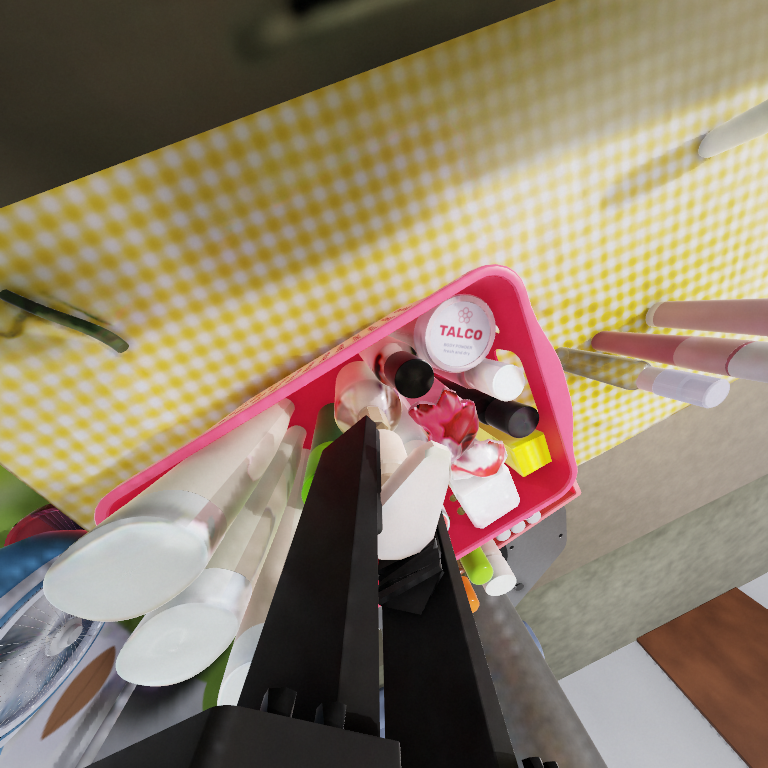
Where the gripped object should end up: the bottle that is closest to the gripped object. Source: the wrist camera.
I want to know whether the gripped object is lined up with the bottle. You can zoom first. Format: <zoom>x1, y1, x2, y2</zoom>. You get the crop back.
<zoom>260, 360, 490, 590</zoom>
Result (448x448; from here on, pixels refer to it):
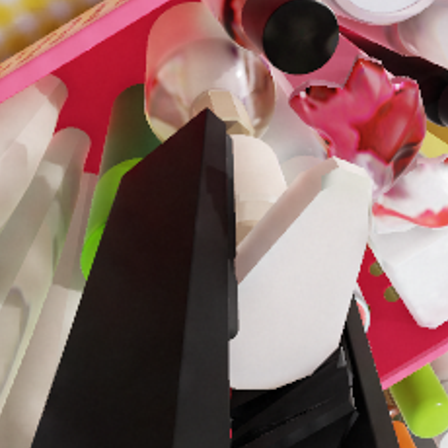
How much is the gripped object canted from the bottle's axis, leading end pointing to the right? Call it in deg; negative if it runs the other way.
4
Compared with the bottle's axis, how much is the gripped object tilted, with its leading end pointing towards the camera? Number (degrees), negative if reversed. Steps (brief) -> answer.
If it were straight, the gripped object would be seen about 35° from end-on
It's seen about 38° from end-on
Its tail end leans 38 - 35 = 3° further from the camera, so its leading end points nearer to the camera
So: 3
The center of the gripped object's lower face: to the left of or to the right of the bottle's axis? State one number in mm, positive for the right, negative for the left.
-0.5
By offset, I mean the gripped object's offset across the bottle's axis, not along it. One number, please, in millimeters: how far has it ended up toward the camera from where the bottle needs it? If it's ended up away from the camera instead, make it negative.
+10.0 mm
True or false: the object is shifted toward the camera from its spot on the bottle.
True
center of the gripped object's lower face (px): [234, 173]
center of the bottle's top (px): [227, 141]
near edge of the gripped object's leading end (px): [223, 136]
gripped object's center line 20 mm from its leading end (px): [244, 230]
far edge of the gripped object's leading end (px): [244, 206]
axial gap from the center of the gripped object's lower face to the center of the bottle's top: 33.1 mm
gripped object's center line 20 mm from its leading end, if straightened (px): [249, 224]
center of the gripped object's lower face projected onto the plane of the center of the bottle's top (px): [217, 116]
